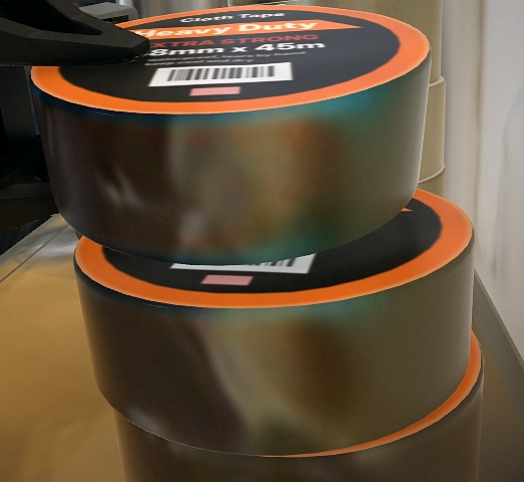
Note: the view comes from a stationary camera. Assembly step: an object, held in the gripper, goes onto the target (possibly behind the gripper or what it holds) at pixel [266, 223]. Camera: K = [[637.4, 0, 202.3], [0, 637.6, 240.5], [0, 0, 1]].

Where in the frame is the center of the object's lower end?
(232, 169)
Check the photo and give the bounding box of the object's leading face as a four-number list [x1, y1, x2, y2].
[55, 108, 417, 267]
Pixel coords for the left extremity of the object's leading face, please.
(55, 180)
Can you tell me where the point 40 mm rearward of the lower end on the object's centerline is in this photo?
(225, 61)
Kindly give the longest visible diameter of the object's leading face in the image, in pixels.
364 px
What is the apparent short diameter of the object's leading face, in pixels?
159 px
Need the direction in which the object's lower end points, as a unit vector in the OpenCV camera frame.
[0.08, 0.86, 0.51]
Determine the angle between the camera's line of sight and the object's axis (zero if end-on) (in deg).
66 degrees
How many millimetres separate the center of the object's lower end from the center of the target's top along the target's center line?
14.9 mm
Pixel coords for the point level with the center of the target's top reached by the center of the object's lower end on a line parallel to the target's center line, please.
(235, 207)
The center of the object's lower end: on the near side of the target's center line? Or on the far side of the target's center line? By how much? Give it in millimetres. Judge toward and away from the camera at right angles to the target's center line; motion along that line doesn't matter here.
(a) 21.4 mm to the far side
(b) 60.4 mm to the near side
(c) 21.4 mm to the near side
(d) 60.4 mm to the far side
a
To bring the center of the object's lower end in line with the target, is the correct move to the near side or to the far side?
Near side
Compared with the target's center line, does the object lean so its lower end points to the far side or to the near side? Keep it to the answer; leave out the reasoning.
Far side
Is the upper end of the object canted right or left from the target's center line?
Right
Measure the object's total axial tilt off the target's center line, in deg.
11 degrees
